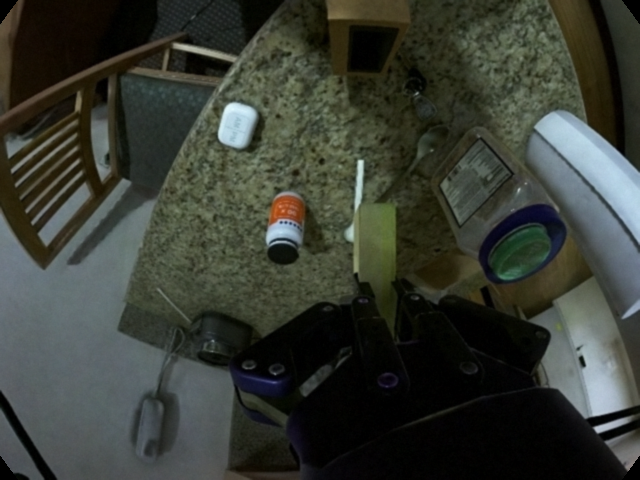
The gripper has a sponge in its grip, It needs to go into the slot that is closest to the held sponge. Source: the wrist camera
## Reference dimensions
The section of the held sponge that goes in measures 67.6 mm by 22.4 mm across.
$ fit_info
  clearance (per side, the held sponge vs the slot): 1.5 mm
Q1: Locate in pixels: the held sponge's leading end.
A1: (371, 209)

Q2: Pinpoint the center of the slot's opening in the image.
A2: (368, 53)

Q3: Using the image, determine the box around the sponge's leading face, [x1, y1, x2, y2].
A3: [353, 201, 396, 214]

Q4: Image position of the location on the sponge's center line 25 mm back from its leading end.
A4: (371, 245)

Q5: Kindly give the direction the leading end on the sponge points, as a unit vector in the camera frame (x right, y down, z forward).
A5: [-0.01, -1.00, 0.02]

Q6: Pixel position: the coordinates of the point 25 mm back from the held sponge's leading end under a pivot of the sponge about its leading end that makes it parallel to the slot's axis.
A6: (370, 243)

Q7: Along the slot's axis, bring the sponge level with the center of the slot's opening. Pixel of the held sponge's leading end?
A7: (367, 48)

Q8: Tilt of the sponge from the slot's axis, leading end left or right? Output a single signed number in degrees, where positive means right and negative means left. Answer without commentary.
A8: -3

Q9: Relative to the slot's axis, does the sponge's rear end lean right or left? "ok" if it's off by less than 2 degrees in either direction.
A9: right

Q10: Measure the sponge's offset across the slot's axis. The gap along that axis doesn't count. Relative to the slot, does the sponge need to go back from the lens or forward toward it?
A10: Back from the lens, 9.6 mm.

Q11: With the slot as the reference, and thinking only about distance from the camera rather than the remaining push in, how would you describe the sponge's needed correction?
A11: Further from the camera

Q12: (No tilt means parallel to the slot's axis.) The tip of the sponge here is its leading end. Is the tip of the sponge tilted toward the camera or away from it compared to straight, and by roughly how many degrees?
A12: Away from the camera, 16°

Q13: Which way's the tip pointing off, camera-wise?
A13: Away from the camera.
